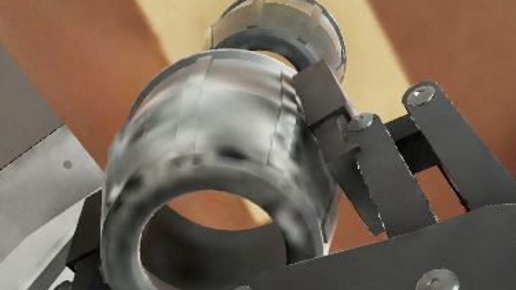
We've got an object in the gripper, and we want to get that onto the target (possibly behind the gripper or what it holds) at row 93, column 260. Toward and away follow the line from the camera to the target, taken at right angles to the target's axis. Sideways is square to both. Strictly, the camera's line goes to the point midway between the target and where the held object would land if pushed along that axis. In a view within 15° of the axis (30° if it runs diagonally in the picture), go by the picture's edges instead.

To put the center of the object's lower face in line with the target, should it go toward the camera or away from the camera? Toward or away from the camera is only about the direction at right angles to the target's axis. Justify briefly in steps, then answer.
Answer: Leading end at (230, 151), target at (260, 93)
Gap along the axis ≈ 31.7 mm
Pushed straight on, it lands at (250, 110)
Its miss has a component of 19.9 px away from the camera
Scale that way ≈ 3.52 px/mm
Offset = 19.9 / 3.52 = 5.7 mm
So: Toward

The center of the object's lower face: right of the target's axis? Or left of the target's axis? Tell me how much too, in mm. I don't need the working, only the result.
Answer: 0.5 mm left

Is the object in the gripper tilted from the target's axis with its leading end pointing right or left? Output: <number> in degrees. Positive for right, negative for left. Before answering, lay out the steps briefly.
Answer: Leading end at (230, 151)
30 mm back along its center line: (220, 213)
If it were straight, that would be at (202, 210)
The difference has a component of 17.3 px right
At about 5.64 px/mm, that's 17.3 / 5.64 = 3.1 mm
Its rear end leans asin(3.1 / 30) = 6° that way, so its leading end points left
So: -6

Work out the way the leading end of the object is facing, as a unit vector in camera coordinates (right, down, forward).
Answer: [-0.02, -0.36, 0.93]

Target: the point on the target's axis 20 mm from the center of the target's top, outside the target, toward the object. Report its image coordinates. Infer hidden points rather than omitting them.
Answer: (250, 115)
